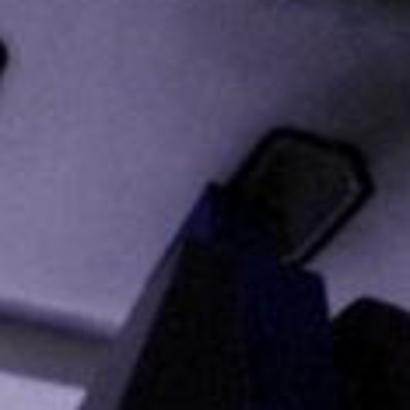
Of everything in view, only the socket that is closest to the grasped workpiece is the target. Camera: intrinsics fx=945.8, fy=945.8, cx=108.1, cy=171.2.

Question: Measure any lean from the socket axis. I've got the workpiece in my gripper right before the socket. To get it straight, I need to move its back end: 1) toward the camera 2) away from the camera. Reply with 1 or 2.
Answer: 2
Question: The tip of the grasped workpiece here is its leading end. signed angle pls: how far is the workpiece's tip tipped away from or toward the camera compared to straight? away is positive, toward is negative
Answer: +7.6°
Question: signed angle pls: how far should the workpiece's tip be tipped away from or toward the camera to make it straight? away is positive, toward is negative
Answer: -7.6°
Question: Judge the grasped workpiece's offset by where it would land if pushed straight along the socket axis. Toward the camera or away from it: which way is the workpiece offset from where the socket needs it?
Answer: Away
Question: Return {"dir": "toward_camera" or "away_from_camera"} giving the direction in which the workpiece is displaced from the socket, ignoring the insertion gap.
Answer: {"dir": "away_from_camera"}
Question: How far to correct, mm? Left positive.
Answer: -7.4 mm
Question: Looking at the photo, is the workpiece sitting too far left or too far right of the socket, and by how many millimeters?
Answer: Too far left, 7.4 mm
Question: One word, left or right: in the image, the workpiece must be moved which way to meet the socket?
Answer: right
